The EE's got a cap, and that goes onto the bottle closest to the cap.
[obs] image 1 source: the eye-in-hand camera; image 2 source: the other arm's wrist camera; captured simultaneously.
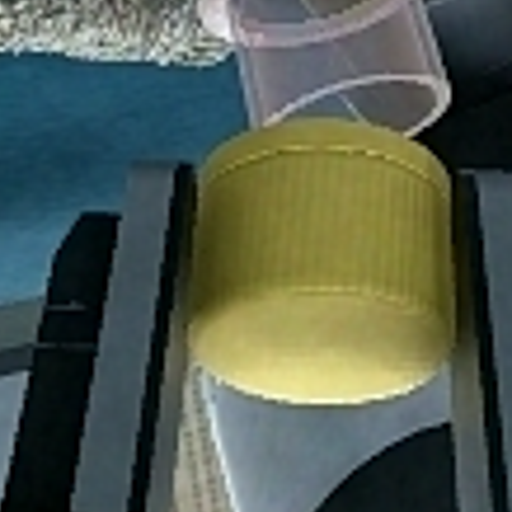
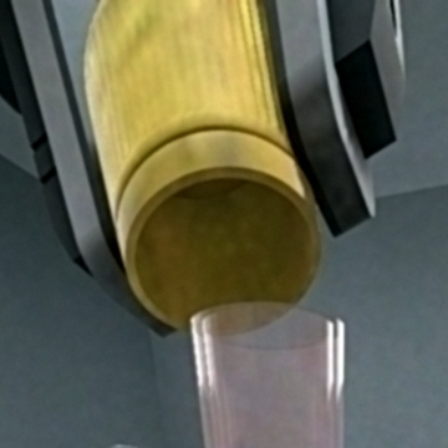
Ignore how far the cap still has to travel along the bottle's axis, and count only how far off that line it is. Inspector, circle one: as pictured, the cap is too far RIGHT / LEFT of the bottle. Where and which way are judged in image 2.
Left
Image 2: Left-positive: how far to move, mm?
-6.0 mm
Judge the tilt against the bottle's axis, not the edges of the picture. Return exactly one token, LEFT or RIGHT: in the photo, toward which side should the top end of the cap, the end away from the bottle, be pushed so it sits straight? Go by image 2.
RIGHT
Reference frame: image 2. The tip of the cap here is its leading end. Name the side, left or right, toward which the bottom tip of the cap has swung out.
right
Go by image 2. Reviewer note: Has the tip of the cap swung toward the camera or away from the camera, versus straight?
The tip has swung 17° toward the camera.
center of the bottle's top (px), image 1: (354, 121)
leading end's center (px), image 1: (324, 189)
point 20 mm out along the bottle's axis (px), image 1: (399, 281)
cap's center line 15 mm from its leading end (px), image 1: (320, 308)
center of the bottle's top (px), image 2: (268, 328)
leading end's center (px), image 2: (226, 267)
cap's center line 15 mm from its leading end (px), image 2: (201, 140)
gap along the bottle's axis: 6.7 mm
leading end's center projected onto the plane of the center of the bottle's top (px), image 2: (231, 326)
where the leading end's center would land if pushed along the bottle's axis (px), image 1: (311, 139)
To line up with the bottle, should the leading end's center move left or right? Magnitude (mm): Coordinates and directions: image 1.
5.8 mm right
